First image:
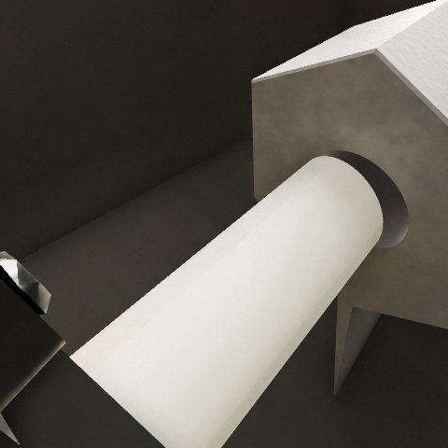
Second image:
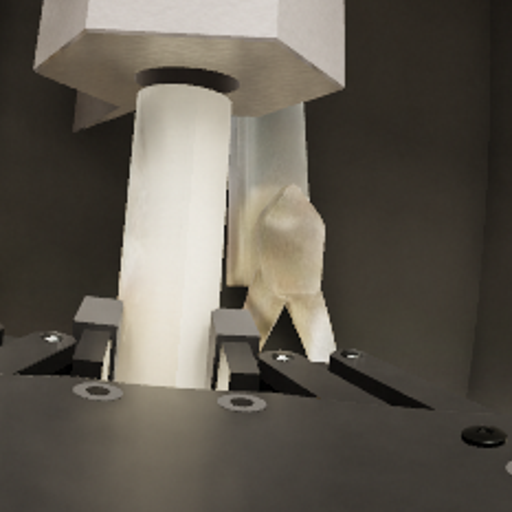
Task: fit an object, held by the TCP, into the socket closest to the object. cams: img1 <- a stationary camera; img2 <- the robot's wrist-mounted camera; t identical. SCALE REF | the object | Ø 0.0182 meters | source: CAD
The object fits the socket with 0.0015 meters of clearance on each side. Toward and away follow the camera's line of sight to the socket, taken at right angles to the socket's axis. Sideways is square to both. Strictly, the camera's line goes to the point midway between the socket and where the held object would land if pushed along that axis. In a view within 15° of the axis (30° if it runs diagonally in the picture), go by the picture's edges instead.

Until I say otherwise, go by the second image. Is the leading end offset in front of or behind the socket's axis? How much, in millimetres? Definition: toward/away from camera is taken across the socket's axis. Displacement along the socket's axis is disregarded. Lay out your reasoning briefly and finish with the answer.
The second image: leading end at [184, 98], socket at [186, 82]
The first image: leading end at [340, 201], socket at [356, 199]
Let g be the gap along the axis, d the offset away from the second image's camera, and s the offset to the right in the second image
s ≈ -0.2 mm
In the second image it looks 3.2 mm out along the axis: 0.96 g + 0.27 d = 3.2
In the first image it looks -2.0 mm across the axis (right is positive): 0.77 d + 0.64 s = -2.0
Solving: g = 4.0 mm, d = -2.4 mm
Answer: In front, 2.4 mm

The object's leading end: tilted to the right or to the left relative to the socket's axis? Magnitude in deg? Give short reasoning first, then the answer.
Leading end at [184, 98]
50 mm back along its center line: [162, 361]
If it were straight, that would be at [164, 360]
The difference has a component of 2.0 px to the left
At about 5.56 px/mm, that's 2.0 / 5.56 = 0.4 mm
Its rear end leans asin(0.4 / 50) = 0° that way
Answer: 0°

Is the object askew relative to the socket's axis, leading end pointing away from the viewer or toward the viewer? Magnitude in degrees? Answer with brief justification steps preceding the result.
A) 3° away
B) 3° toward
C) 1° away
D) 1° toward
If it were straight, the object would be seen about 76° from end-on
It's seen about 73° from end-on
Its rear end leans 76 - 73 = 3° toward the viewer, so its leading end points away from the viewer
Answer: A
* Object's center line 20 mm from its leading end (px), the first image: [260, 282]
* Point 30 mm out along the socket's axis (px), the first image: [238, 341]
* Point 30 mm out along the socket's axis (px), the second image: [175, 234]
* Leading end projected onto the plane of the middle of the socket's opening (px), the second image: [186, 78]
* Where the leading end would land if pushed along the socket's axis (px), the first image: [352, 188]
